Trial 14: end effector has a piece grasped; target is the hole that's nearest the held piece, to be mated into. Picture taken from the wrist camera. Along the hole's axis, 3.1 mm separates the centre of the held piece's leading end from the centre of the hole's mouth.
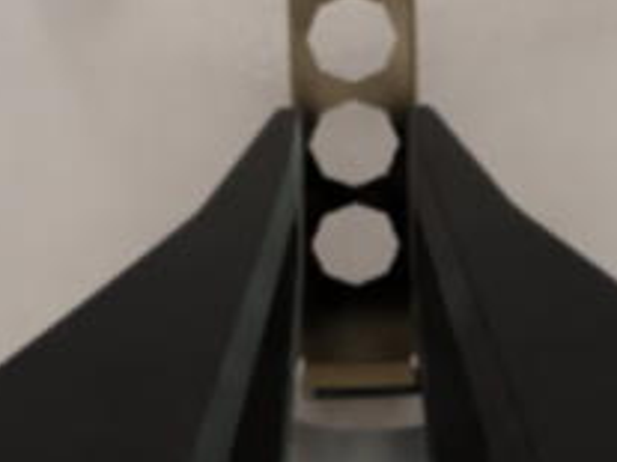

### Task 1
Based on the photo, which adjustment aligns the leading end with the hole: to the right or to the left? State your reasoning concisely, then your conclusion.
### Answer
Leading end at (358, 374), hole at (378, 382)
Gap along the axis ≈ 3.1 mm
Pushed straight in, it lands at (358, 393)
Its miss has a component of 19.6 px to the left
Scale that way ≈ 6.86 px/mm
Offset = 19.6 / 6.86 = 2.9 mm
=> Right

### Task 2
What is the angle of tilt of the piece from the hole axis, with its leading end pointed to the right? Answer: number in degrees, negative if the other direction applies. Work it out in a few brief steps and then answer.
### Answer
Leading end at (358, 374)
30 mm back along its center line: (355, 179)
If it were straight, that would be at (352, 174)
The difference has a component of 3.6 px to the right
At about 7.29 px/mm, that's 3.6 / 7.29 = 0.5 mm
Its tail end leans asin(0.5 / 30) = 1° that way, so its leading end points to the left
=> -1

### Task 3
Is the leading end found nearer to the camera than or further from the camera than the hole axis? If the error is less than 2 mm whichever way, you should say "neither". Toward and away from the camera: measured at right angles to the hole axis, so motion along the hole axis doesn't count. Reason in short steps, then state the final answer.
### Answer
Leading end at (358, 374), hole at (378, 382)
Gap along the axis ≈ 3.1 mm
Pushed straight in, it lands at (358, 393)
Its miss has a component of 10.2 px nearer to the camera
Scale that way ≈ 2.39 px/mm
Offset = 10.2 / 2.39 = 4.3 mm
=> Nearer

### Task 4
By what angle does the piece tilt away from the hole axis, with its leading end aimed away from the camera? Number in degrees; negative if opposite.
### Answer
8
